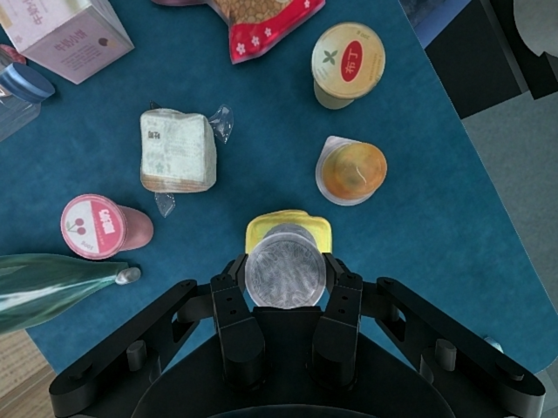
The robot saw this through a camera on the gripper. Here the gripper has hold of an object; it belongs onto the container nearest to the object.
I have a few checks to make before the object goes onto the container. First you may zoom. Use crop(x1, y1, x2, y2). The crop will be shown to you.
crop(230, 220, 350, 340)
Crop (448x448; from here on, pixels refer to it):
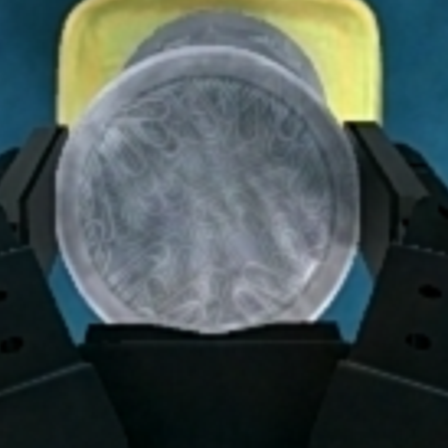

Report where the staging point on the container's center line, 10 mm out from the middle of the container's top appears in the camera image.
(221, 142)

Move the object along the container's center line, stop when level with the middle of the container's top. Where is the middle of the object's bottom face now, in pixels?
(205, 128)

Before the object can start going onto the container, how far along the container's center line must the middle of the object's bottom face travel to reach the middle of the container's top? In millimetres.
Can't tell exactly from this far: roughly 23 to 43 mm. A closer look would help.

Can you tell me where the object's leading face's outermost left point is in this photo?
(62, 197)

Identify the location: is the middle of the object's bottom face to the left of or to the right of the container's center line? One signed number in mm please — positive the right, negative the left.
-4

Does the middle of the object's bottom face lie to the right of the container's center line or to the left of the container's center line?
Left

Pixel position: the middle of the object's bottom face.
(206, 190)

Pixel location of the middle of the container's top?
(219, 129)

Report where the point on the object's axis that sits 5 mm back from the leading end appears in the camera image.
(207, 196)

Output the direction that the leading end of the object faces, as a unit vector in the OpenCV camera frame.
[0.02, 0.07, 1.00]

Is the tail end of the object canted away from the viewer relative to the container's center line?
No

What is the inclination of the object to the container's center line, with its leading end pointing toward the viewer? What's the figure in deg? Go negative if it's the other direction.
-8
